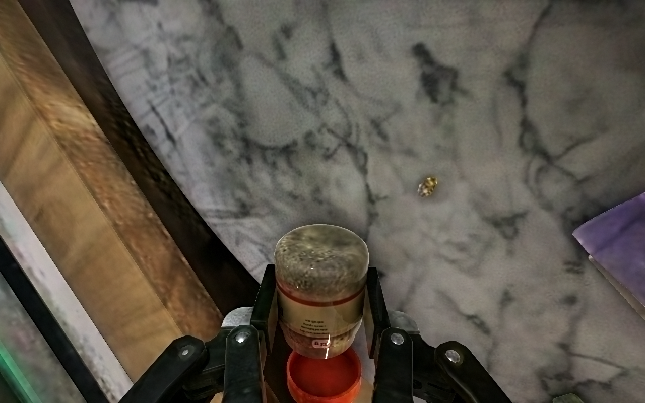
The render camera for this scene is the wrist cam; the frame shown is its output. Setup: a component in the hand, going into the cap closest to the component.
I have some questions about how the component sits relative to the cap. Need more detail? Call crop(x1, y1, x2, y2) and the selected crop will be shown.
crop(170, 103, 470, 403)
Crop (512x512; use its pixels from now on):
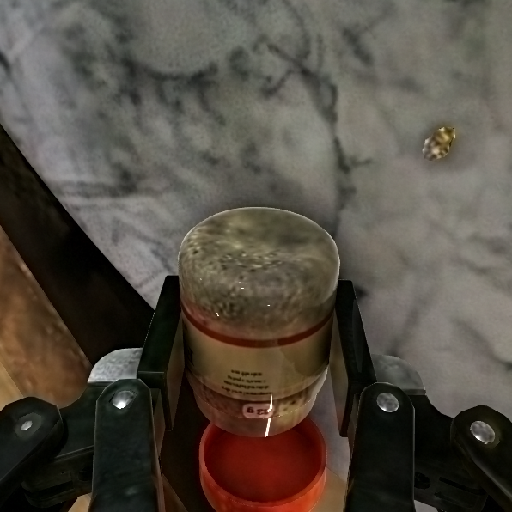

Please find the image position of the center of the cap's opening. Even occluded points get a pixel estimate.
(263, 446)

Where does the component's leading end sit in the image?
(255, 380)

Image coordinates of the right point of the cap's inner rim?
(322, 446)

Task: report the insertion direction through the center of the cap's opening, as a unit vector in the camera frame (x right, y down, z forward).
[-0.01, 0.96, 0.26]

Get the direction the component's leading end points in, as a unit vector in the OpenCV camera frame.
[-0.03, 0.92, 0.39]

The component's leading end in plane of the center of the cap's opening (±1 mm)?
No

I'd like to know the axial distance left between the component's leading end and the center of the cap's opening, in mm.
27 mm

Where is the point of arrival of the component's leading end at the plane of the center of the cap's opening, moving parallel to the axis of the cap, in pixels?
(254, 449)

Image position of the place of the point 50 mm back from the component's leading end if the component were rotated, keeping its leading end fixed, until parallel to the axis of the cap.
(256, 236)

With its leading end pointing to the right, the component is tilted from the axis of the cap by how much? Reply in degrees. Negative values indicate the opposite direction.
-1

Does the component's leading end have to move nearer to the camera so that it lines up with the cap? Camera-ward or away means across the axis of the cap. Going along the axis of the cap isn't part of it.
No

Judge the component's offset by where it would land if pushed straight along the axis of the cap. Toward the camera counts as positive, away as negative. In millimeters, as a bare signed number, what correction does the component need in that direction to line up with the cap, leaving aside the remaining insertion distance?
-2

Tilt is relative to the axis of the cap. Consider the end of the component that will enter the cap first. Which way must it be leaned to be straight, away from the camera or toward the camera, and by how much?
Toward the camera, 7°
